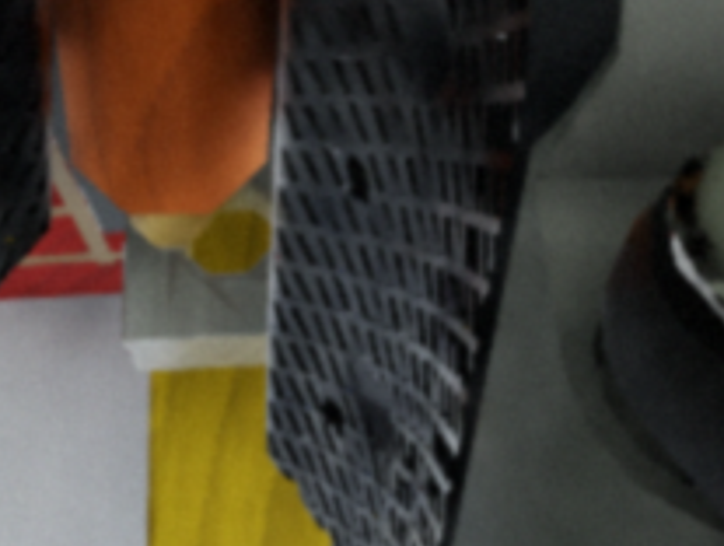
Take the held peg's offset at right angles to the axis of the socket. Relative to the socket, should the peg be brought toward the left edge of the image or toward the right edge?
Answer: It should be brought toward the right edge.
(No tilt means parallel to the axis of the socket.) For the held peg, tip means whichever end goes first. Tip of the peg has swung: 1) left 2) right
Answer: 1
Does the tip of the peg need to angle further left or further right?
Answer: Further right
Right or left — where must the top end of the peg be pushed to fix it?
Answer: It must be pushed to the left.
